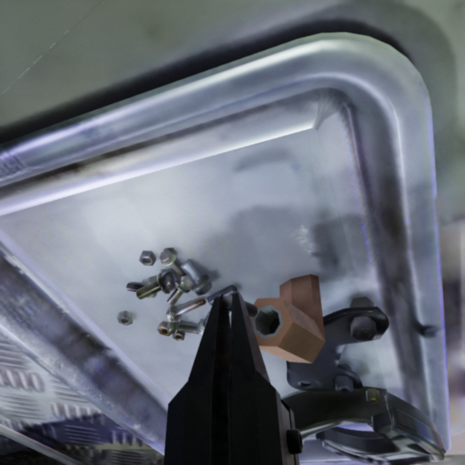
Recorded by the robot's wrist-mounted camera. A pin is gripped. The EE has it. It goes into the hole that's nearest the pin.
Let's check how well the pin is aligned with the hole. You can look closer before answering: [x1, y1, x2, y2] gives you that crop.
[190, 260, 300, 370]
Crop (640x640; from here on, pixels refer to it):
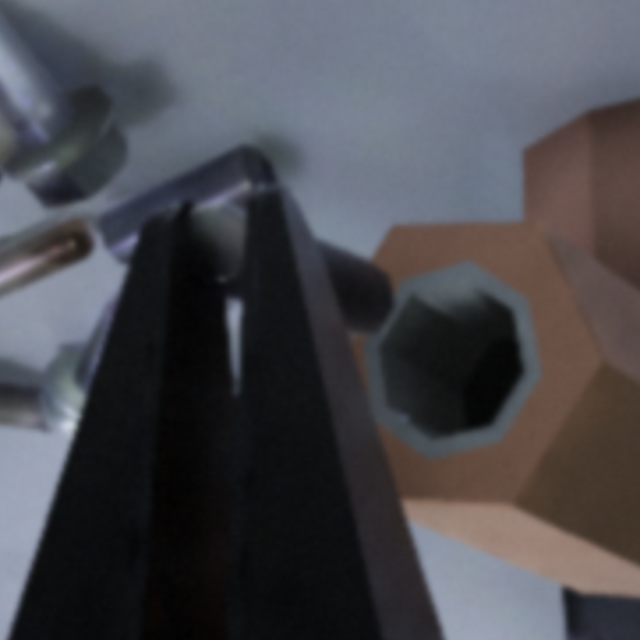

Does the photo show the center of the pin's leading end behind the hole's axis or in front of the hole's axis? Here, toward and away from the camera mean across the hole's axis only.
behind

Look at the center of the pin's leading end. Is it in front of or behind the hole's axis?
behind

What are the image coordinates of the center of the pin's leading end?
(359, 299)

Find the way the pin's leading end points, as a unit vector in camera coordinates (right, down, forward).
[0.43, 0.31, 0.85]

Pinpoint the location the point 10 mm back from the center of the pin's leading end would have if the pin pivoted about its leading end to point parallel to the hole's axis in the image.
(278, 253)

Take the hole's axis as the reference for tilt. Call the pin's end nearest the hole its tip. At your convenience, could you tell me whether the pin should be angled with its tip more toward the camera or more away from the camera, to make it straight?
Toward

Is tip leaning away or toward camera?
away

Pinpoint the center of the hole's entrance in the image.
(450, 358)

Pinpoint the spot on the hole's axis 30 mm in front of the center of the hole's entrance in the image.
(195, 215)

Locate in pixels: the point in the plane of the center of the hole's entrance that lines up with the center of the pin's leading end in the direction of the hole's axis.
(396, 319)

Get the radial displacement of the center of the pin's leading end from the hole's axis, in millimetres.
4.6
